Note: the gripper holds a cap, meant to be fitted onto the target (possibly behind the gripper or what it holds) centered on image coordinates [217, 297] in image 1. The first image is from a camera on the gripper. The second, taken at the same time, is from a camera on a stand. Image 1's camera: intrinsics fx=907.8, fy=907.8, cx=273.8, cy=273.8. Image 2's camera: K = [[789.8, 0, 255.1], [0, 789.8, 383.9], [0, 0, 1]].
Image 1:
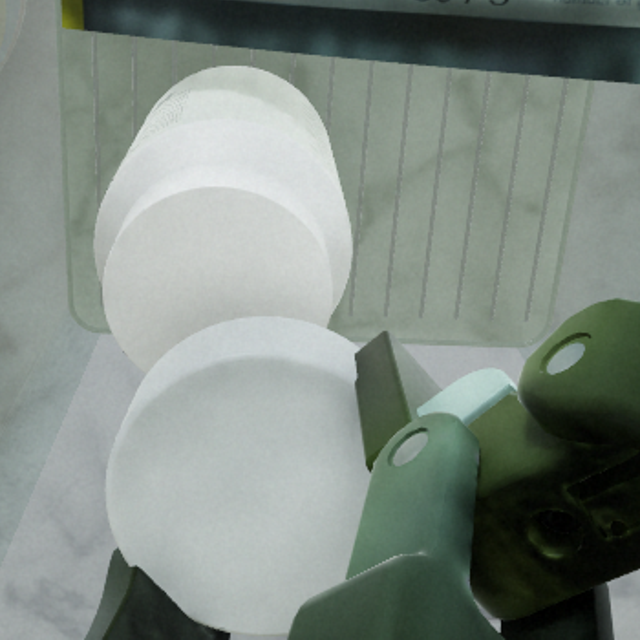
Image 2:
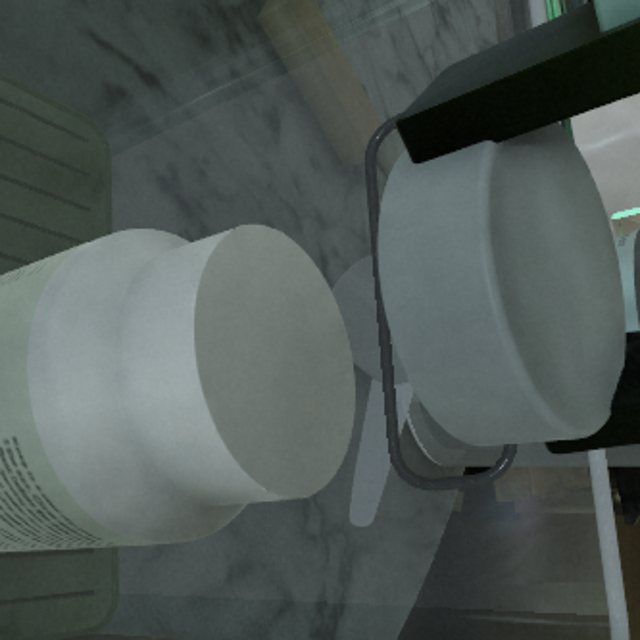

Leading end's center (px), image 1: [267, 453]
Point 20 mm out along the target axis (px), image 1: [211, 349]
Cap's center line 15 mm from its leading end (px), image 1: [263, 500]
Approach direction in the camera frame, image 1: [-0.01, -0.38, 0.92]
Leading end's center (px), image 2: [465, 292]
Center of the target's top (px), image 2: [286, 359]
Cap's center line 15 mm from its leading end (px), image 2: [563, 270]
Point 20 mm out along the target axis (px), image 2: [410, 333]
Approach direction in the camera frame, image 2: [-0.80, 0.15, 0.58]
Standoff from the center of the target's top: 21.5 mm
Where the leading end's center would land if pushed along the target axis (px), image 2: [342, 320]
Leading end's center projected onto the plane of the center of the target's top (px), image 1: [267, 387]
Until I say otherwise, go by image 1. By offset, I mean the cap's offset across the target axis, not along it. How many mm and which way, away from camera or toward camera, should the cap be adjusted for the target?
17.5 mm toward the camera.
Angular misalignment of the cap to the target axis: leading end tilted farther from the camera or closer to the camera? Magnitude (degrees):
Farther, 6 degrees
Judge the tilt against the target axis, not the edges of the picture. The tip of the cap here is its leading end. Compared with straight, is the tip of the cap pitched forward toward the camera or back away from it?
The tip is pitched back away from the camera.
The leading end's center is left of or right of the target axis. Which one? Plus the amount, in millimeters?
Right, 9.7 mm
